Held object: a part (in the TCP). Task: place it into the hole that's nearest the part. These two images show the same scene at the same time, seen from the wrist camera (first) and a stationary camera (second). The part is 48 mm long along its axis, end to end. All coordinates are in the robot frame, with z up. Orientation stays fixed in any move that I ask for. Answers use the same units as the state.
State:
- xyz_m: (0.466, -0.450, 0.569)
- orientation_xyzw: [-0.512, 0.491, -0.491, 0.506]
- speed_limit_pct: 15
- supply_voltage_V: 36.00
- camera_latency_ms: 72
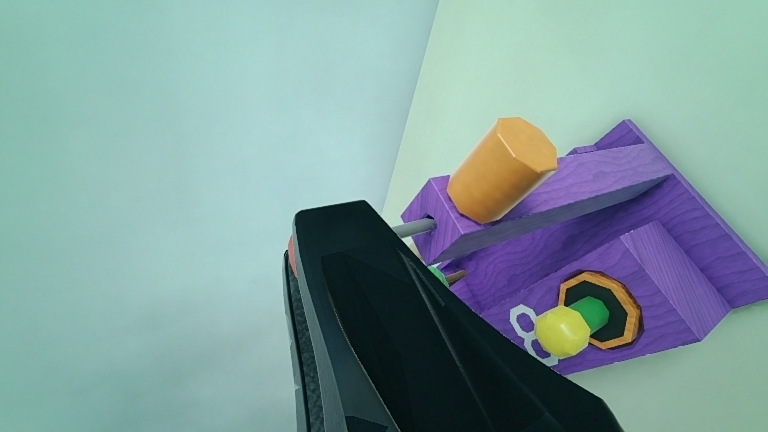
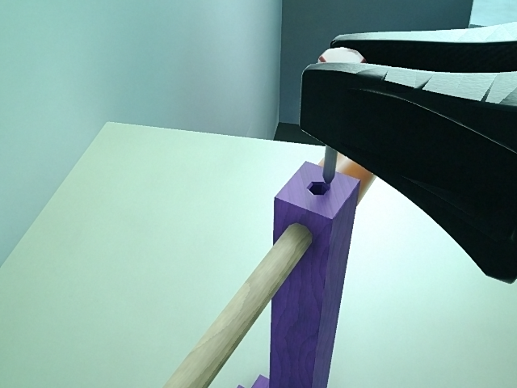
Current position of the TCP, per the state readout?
(0.466, -0.450, 0.569)
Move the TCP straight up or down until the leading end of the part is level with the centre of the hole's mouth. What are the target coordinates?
(0.466, -0.450, 0.569)
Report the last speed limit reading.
15%
